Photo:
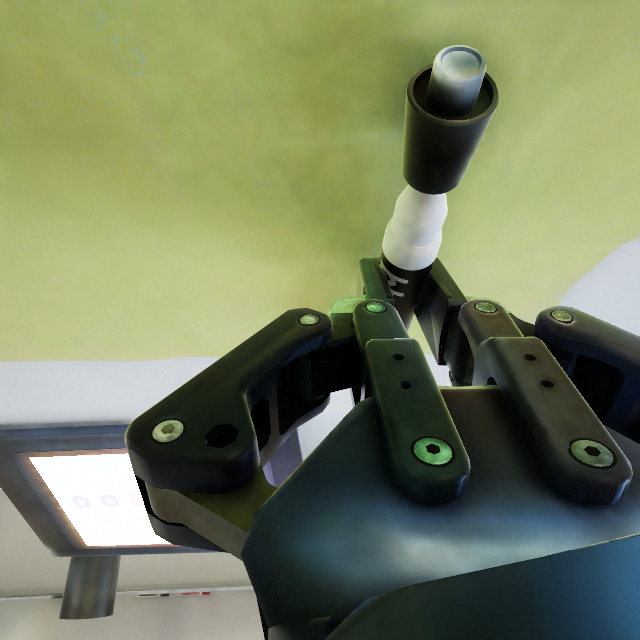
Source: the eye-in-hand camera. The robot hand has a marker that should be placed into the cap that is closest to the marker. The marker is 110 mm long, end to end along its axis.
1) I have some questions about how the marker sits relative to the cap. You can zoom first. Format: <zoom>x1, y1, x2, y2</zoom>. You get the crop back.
<zoom>330, 110, 510, 290</zoom>
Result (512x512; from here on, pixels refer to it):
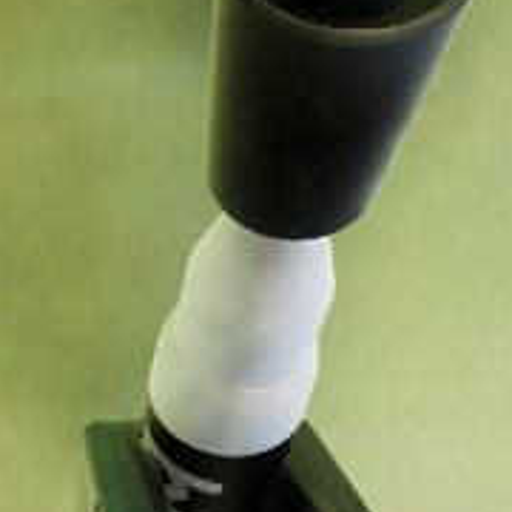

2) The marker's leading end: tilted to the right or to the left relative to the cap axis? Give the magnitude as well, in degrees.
Right, 1°

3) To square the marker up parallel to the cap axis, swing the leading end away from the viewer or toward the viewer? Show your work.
Leading end at (282, 202)
50 mm back along its center line: (195, 495)
If it were straight, that would be at (210, 475)
The difference has a component of 23.0 px toward the viewer
At about 6.95 px/mm, that's 23.0 / 6.95 = 3.3 mm
Its tail end leans asin(3.3 / 50) = 4° that way, so its leading end points away from the viewer
Final answer: Toward

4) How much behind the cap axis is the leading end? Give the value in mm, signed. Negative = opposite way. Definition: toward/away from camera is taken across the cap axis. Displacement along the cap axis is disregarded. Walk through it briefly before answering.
Leading end at (282, 202), cap at (290, 172)
Gap along the axis ≈ 3.7 mm
Pushed straight in, it lands at (290, 173)
Its miss has a component of 1.4 px toward the viewer
Scale that way ≈ 8.7 px/mm
Offset = 1.4 / 8.7 = 0.2 mm
Final answer: -0.2
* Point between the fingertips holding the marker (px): (191, 489)
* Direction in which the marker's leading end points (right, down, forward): [0.01, -0.47, -0.88]
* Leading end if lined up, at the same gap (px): (283, 201)
